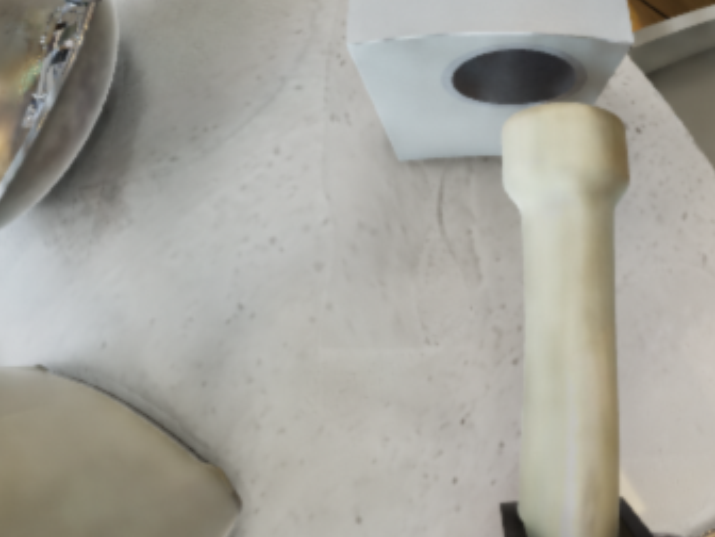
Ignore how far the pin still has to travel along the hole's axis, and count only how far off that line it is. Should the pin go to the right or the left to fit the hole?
It should go to the left.
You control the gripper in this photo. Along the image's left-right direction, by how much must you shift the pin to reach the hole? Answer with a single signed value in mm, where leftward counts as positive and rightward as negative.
+14.5 mm
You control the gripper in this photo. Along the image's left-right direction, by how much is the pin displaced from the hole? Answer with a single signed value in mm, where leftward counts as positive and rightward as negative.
-14.5 mm
